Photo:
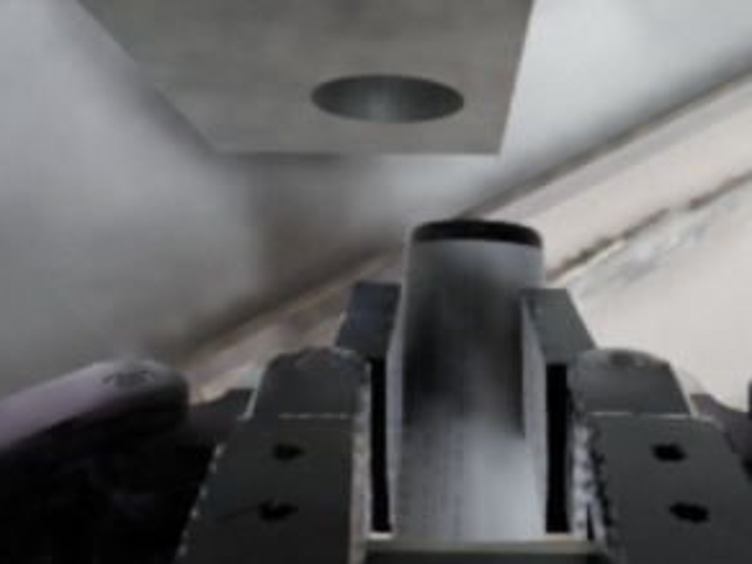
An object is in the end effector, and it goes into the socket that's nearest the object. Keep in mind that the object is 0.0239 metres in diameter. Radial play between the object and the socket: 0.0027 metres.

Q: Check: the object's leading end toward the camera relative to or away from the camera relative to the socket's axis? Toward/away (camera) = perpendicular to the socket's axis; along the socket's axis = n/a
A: toward
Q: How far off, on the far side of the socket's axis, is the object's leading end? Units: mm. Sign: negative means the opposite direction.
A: -9
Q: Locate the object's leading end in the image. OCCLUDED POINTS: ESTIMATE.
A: (475, 229)
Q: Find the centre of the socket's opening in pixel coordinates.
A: (387, 100)
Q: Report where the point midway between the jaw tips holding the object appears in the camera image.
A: (463, 348)
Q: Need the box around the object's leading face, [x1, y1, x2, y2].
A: [408, 217, 543, 240]
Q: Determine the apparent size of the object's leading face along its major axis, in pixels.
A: 135 px
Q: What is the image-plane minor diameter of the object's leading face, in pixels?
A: 23 px
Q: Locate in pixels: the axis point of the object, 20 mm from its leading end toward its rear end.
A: (472, 349)
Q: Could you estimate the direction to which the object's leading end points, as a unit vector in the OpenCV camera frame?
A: [0.04, -0.96, 0.28]
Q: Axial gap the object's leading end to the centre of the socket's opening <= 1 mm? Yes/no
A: no
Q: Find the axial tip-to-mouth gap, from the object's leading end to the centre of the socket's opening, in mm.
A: 26 mm
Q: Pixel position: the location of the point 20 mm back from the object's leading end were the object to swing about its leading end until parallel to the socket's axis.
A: (474, 349)
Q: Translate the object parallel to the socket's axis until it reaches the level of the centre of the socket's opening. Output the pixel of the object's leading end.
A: (476, 87)
